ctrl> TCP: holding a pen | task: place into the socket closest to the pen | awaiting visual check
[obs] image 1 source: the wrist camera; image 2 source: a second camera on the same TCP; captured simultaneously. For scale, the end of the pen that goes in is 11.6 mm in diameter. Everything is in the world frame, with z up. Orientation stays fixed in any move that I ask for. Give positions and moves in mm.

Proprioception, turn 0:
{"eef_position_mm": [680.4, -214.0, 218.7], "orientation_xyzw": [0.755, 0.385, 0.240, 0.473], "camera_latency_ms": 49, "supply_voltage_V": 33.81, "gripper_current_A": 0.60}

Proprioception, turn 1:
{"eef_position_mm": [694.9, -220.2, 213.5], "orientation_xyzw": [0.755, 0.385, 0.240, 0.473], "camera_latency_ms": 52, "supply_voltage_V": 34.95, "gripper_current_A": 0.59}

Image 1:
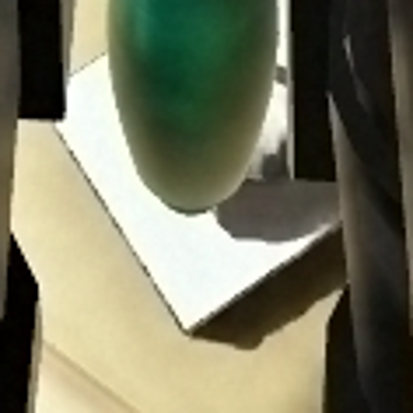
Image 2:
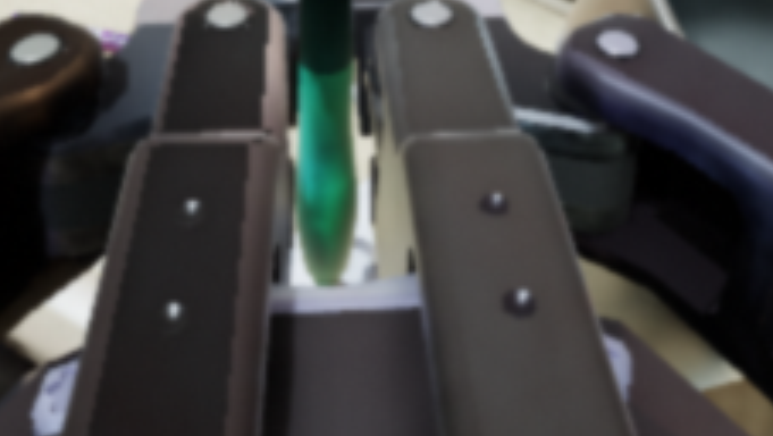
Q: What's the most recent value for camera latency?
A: 52 ms
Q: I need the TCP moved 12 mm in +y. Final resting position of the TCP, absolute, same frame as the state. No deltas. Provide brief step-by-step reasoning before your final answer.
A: Now at [694.9, -220.2, 213.5]
Move by [0.0, 12.0, 0.0]
x: 694.9 + 0.0 = 694.9
y: -220.2 + 12.0 = -208.2
z: 213.5 + 0.0 = 213.5
=> [694.9, -208.2, 213.5]
